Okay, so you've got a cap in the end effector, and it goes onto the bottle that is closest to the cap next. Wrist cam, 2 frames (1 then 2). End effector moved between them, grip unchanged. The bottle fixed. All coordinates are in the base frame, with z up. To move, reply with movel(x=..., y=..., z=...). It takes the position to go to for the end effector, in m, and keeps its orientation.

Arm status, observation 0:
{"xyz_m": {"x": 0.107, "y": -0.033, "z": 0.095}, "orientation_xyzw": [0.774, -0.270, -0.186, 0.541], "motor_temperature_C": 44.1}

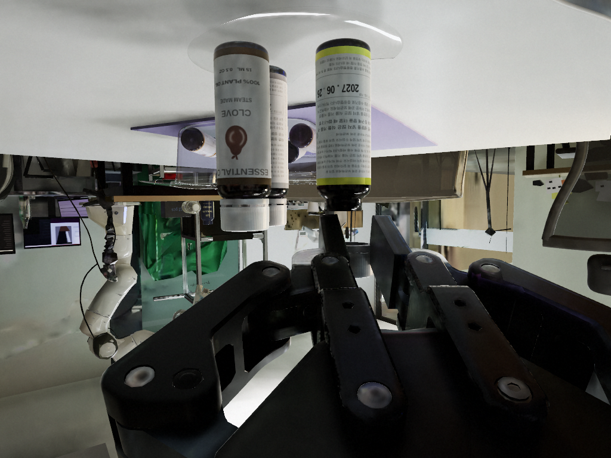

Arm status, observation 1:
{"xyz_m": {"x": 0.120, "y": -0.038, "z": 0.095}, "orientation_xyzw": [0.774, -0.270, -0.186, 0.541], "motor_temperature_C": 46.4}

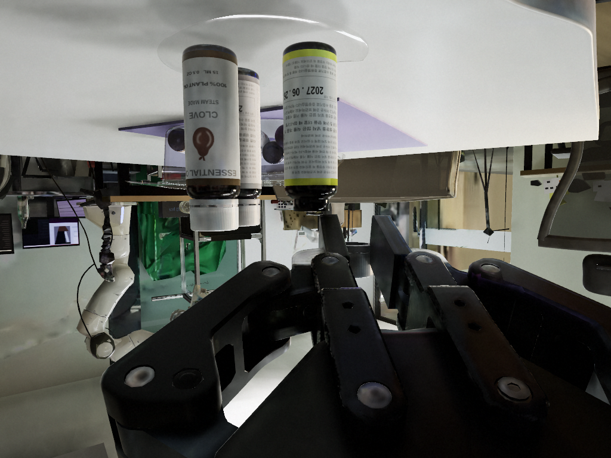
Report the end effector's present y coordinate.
-0.038

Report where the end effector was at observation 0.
{"x": 0.107, "y": -0.033, "z": 0.095}

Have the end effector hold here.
movel(x=0.120, y=-0.038, z=0.095)
